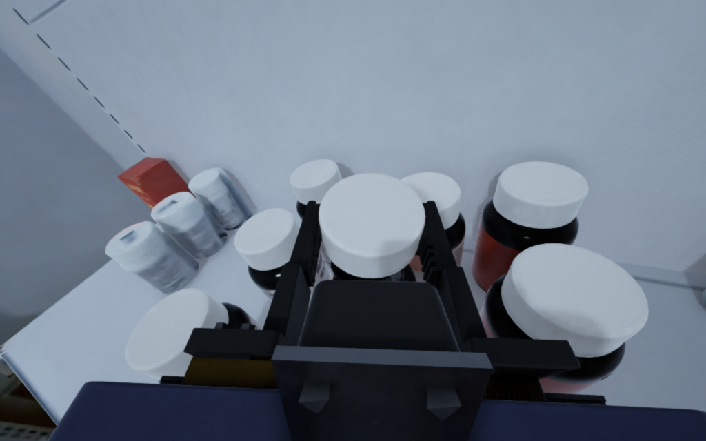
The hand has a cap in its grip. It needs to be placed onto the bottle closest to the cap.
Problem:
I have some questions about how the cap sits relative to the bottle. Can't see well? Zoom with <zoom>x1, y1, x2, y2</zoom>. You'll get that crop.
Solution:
<zoom>290, 180, 500, 390</zoom>
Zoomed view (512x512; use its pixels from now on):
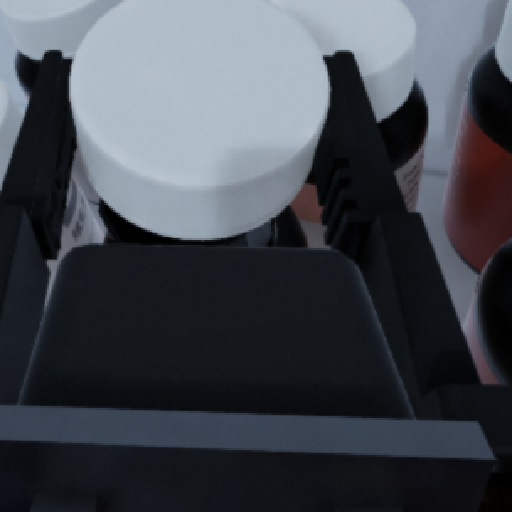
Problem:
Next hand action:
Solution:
Swing the cap's top 9 degrees left and 12 degrees to the far side, pivoting on its leading end. Move the cap 7 mm left and 8 mm to the far side. Then guide it straight on.
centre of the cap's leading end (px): (195, 129)
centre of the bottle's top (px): (180, 187)
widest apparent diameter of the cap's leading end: 237 px
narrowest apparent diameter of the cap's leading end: 198 px
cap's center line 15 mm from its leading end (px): (197, 85)
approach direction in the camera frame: [0.21, 0.70, 0.68]
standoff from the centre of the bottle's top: 26 mm
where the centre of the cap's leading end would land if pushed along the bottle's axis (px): (213, 204)
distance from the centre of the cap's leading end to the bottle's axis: 10 mm
